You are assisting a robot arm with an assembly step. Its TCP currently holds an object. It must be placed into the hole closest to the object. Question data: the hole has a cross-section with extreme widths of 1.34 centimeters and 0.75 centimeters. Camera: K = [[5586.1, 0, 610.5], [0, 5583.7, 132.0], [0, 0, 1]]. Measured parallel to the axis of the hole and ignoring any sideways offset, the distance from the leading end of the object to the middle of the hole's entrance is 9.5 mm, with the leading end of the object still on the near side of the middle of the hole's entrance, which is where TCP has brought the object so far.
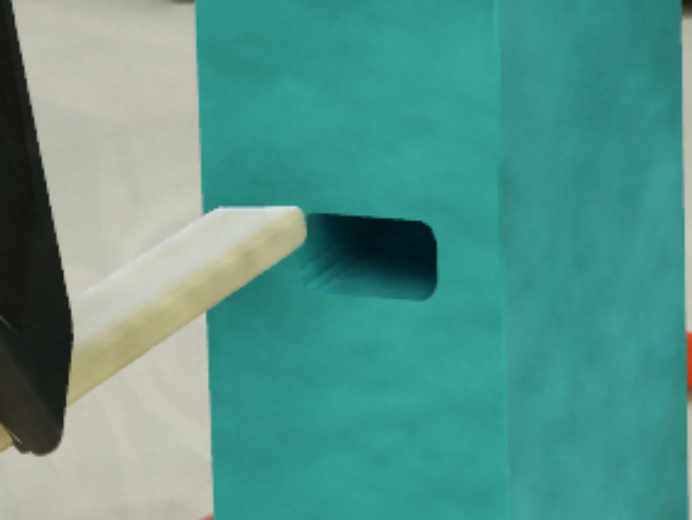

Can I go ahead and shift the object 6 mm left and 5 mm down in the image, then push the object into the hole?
Not yet. That move goes the wrong way. Roll the object 5 degrees clockwise, as seen from its back end. Move the object 6 mm right and 5 mm down in the image. Then slide it straight in.

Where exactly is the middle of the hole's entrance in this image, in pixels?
[367, 256]

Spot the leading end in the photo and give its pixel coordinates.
[265, 221]

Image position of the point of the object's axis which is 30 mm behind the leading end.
[127, 313]

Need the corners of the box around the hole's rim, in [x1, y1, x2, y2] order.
[297, 212, 437, 300]

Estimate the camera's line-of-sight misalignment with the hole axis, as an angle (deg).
27 degrees

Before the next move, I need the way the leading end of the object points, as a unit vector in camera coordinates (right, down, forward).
[0.33, -0.24, 0.91]

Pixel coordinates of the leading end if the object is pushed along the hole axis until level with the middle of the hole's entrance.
[306, 194]

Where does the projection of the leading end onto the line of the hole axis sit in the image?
[327, 285]
